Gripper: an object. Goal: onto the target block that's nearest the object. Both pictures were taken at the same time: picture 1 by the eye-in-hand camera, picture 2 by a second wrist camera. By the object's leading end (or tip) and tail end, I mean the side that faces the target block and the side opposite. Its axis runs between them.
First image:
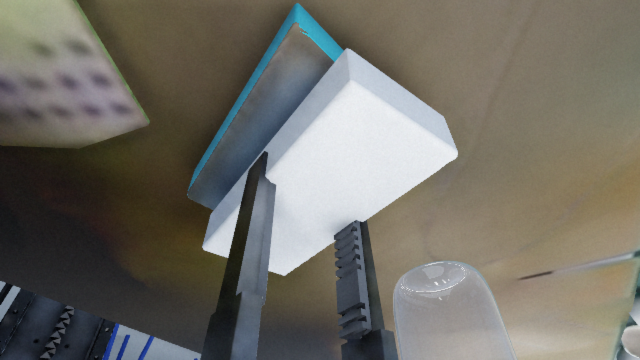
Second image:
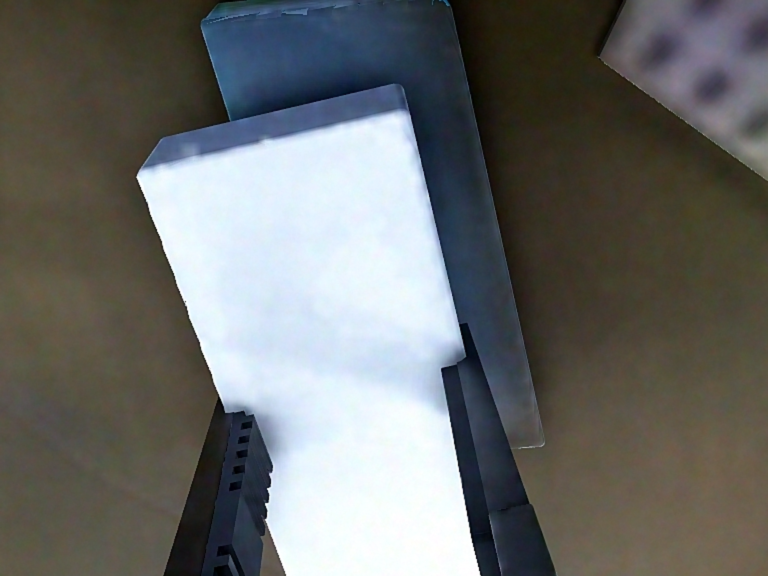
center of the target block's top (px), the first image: (270, 158)
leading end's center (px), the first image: (309, 174)
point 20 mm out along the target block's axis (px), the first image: (266, 192)
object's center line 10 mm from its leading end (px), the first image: (309, 193)
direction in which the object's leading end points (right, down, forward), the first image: [-0.01, -0.75, 0.67]
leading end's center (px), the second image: (350, 360)
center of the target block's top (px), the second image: (393, 263)
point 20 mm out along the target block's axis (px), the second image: (399, 309)
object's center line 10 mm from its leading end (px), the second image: (350, 387)
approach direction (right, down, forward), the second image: [-0.04, -0.46, 0.89]
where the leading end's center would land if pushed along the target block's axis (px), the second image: (349, 327)
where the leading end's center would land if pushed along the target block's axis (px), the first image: (309, 153)
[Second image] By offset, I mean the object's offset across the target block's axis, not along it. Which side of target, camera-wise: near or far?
Far.
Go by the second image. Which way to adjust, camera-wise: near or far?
Near.
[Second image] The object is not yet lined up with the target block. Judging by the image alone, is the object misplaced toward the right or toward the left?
Toward the left
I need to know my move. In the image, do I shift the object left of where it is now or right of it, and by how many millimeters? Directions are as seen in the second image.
Right of it, 10.2 mm
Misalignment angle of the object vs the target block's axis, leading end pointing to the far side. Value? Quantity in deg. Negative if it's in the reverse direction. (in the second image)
1
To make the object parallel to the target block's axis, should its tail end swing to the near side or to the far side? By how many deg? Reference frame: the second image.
1° to the far side
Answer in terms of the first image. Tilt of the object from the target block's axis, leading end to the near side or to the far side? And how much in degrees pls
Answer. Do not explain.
1° to the near side
